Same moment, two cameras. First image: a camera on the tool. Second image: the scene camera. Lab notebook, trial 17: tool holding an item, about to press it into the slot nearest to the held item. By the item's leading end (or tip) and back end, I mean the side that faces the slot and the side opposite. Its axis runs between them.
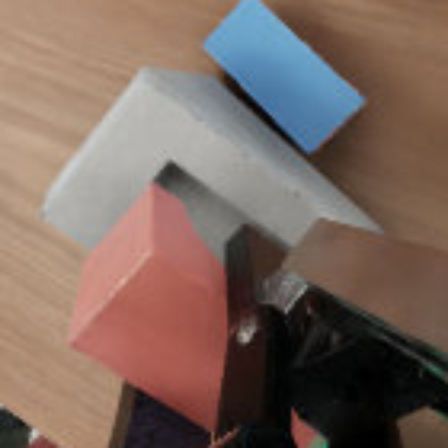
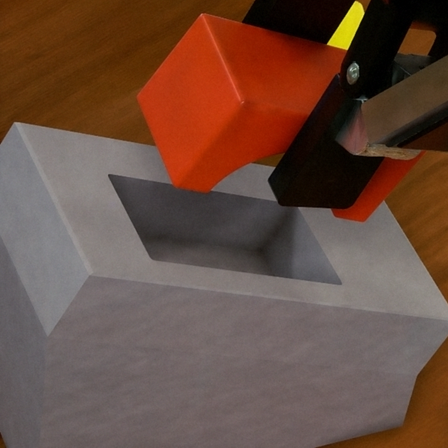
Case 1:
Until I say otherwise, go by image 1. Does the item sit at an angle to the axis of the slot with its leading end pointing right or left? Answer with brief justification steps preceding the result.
Leading end at [207, 281]
20 mm back along its center line: [214, 337]
If it were straight, that would be at [218, 331]
The difference has a component of 5.5 px left
At about 4.35 px/mm, that's 5.5 / 4.35 = 1.3 mm
Its back end leans asin(1.3 / 20) = 4° that way, so its leading end points right
So: Right
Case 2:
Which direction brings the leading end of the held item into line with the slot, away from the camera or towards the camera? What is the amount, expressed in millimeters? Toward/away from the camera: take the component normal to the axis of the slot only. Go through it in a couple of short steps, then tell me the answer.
Image 1: leading end at [207, 281], slot at [216, 251]
Image 2: leading end at [251, 162], slot at [227, 230]
Let g be the gap along the axis, d the offset away from image 1's camera, and s the offset to the right in image 1
s ≈ -4.9 mm
In image 1 it looks 6.7 mm out along the axis: 0.51 g + 0.86 d + 0.02 s = 6.7
In image 2 it looks 16.9 mm out along the axis: 0.87 g + 0.06 d + 0.49 s = 16.9
Solving: g = 22.6 mm, d = -5.5 mm
So: 5.5 mm away
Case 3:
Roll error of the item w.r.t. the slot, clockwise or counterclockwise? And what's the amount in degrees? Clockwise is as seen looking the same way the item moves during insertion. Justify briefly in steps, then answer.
Across its leading end, its midline runs from [172, 318] to [242, 243]
Matched to the slot, that would run from [173, 318] to [242, 243]
So it's rolled about 1° clockwise
So: 1° clockwise
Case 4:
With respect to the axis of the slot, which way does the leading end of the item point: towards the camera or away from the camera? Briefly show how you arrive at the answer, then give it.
If it were straight, the item would be seen about 33° from end-on
It's seen about 37° from end-on
Its back end leans 37 - 33 = 4° away from the camera, so its leading end points towards the camera
So: Towards
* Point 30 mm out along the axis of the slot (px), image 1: [234, 311]
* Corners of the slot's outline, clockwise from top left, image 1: [169, 159], [319, 266], [260, 336], [108, 235]
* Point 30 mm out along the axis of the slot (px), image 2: [289, 142]
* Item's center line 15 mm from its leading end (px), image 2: [286, 120]
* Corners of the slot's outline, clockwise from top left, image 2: [106, 173], [296, 204], [343, 285], [151, 259]
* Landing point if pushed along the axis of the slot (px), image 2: [205, 228]
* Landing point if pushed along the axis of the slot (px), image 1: [197, 240]
